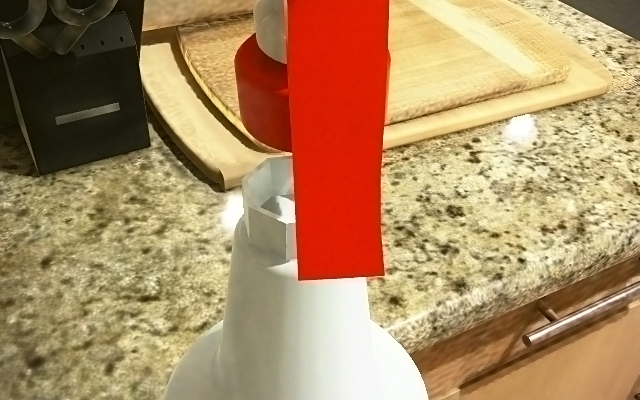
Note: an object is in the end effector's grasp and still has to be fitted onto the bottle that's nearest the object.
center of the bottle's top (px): (297, 186)
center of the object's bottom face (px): (313, 108)
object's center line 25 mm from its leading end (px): (311, 4)
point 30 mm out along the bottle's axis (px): (298, 73)
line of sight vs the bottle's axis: 52 degrees
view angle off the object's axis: 55 degrees
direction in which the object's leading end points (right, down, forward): [0.01, 0.73, 0.68]
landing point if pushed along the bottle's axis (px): (312, 178)

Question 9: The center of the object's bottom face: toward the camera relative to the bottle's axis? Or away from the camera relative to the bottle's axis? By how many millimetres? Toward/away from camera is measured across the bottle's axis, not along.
away, 3 mm

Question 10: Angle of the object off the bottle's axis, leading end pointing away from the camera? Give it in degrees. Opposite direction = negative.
4

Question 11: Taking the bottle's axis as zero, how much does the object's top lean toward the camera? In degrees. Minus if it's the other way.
4

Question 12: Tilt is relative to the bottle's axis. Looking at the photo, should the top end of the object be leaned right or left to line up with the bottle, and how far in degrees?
Right, 2°

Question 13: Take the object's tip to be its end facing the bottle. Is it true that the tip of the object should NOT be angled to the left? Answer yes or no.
no
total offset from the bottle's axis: 5 mm
